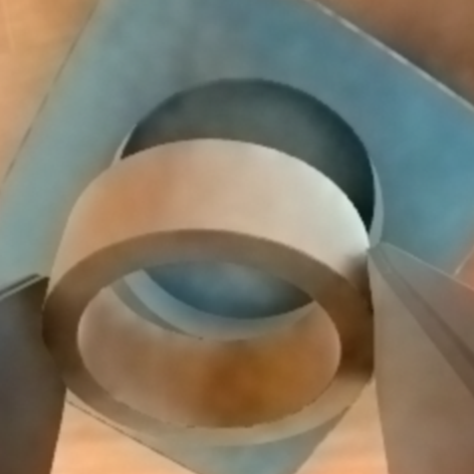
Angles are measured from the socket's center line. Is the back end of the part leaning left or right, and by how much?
Right, 4°
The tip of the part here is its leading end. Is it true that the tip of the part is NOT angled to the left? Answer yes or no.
no
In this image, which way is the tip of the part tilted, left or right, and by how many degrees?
Left, 4 degrees
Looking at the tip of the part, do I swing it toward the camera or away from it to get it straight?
Away
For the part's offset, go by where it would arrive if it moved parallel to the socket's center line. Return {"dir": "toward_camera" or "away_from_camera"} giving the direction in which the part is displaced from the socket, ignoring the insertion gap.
{"dir": "away_from_camera"}
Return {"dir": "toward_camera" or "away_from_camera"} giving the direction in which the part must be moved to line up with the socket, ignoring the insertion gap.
{"dir": "toward_camera"}
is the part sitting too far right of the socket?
no
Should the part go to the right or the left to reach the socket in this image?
The right
